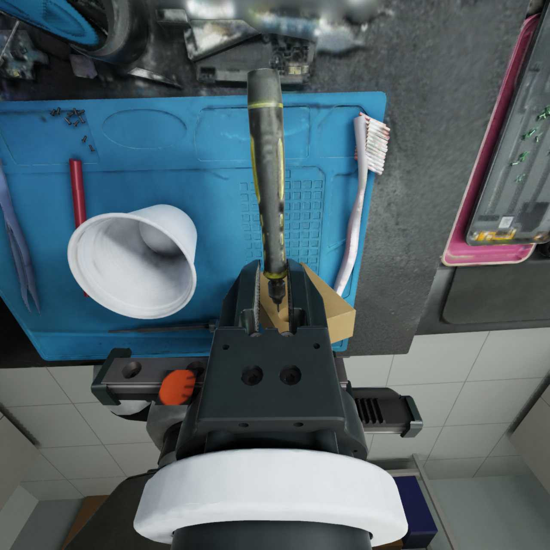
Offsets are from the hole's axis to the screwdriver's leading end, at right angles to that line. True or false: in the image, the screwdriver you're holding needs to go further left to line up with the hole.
False
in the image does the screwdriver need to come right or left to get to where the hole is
right
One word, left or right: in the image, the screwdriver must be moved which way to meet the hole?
right
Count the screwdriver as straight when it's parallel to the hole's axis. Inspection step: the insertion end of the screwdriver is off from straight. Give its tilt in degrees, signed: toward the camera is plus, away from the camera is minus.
5°
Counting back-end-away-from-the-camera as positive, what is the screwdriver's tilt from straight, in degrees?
5 degrees
